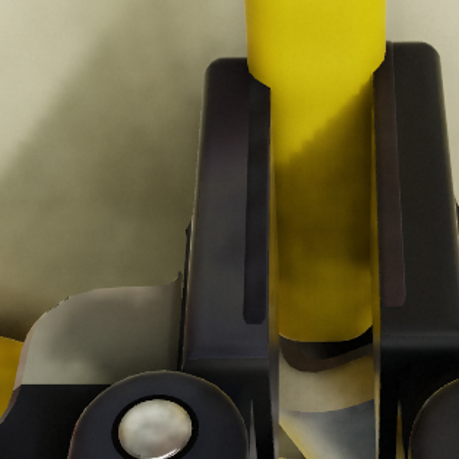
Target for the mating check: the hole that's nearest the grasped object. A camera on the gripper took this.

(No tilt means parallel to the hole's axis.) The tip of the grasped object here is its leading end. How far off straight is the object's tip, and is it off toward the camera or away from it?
11°, away from the camera
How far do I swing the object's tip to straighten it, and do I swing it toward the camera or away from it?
11°, toward the camera
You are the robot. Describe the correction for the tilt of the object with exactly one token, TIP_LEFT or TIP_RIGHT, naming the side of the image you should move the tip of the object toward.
TIP_RIGHT
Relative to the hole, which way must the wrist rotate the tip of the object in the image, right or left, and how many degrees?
Right, 25 degrees
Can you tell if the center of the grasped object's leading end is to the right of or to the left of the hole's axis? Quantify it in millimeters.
4.7 mm left
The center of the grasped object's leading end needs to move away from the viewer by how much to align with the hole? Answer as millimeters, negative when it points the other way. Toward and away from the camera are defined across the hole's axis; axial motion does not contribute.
1.2
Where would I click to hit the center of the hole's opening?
[359, 306]
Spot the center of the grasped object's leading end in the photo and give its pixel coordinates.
[320, 325]
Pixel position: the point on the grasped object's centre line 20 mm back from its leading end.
[318, 174]
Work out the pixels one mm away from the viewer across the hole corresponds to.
5.5
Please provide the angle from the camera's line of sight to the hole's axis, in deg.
54
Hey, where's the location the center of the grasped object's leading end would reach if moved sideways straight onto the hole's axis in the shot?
[352, 295]
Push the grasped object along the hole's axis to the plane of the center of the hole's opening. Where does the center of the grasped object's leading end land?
[328, 336]
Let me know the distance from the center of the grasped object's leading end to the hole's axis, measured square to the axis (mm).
4.9
